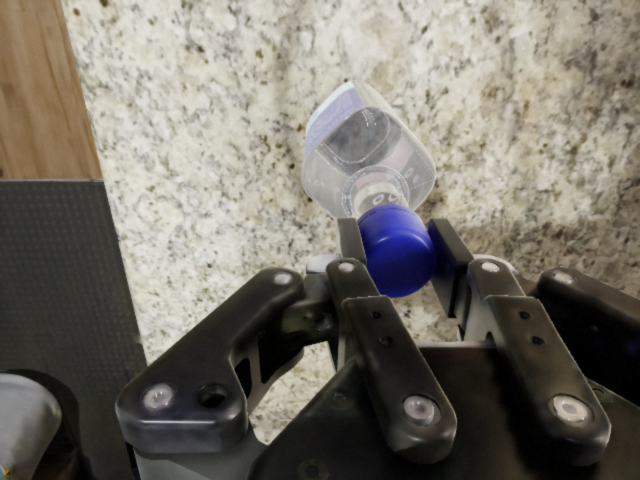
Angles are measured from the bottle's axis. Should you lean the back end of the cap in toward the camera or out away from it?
toward

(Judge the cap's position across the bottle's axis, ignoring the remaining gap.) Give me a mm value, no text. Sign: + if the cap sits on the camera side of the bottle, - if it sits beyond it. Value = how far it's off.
-1.7

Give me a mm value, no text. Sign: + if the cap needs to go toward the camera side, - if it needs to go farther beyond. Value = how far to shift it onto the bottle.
1.7

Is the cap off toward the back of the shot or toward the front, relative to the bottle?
Toward the back
